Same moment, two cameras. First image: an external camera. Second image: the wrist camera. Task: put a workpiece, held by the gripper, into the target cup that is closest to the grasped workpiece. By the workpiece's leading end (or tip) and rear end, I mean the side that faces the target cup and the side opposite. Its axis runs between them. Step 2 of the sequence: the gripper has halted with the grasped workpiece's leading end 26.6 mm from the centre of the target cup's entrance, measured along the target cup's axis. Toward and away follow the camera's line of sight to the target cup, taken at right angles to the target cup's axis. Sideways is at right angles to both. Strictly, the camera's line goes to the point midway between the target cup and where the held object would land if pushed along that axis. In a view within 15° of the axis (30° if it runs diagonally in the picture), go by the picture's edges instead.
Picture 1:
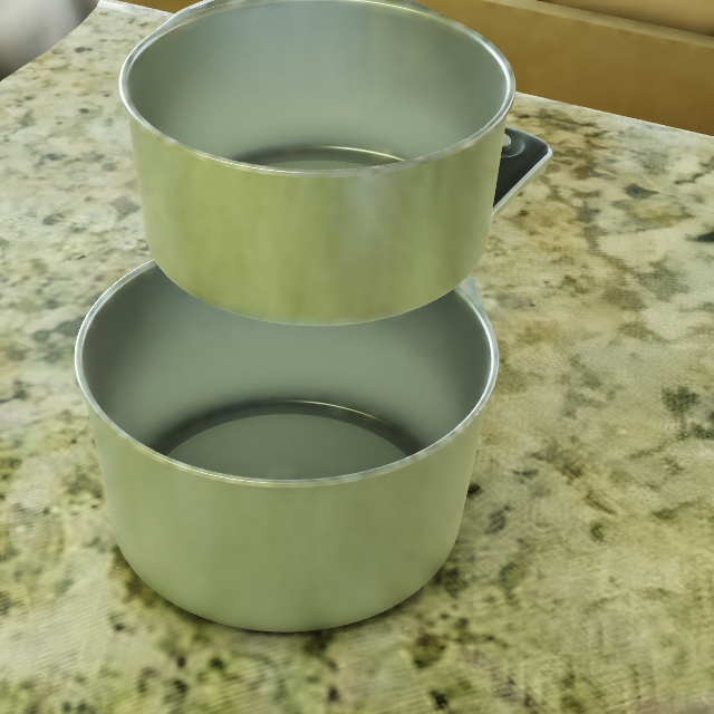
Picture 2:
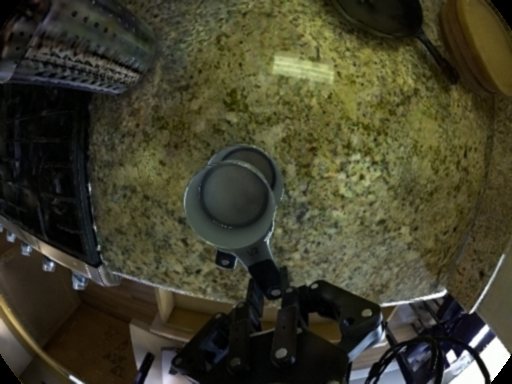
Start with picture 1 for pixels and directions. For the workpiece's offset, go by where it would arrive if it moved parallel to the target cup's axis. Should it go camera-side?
Yes.
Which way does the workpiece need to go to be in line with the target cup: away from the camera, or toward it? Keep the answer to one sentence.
It needs to go toward the camera.
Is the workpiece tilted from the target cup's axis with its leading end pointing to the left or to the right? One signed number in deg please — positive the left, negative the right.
-1
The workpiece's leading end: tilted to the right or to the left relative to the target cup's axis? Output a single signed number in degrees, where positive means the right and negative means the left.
1
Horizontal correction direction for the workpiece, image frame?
left
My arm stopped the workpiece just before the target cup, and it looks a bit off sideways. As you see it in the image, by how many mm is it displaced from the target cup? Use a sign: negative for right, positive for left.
-6 mm
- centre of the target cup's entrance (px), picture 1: (288, 344)
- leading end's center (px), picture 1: (317, 233)
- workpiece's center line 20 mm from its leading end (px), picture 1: (317, 143)
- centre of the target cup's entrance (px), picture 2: (241, 186)
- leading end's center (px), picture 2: (233, 195)
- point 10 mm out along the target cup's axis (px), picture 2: (240, 188)
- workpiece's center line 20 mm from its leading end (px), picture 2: (230, 202)
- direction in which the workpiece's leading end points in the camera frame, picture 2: [0.02, -0.27, 0.96]
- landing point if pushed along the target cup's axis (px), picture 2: (236, 188)
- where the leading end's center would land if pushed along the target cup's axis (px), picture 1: (315, 342)
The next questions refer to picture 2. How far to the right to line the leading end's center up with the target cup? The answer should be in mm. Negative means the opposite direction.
4
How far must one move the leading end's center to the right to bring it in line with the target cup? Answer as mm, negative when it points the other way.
4
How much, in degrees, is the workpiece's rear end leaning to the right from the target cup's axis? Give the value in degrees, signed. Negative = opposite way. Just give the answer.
1
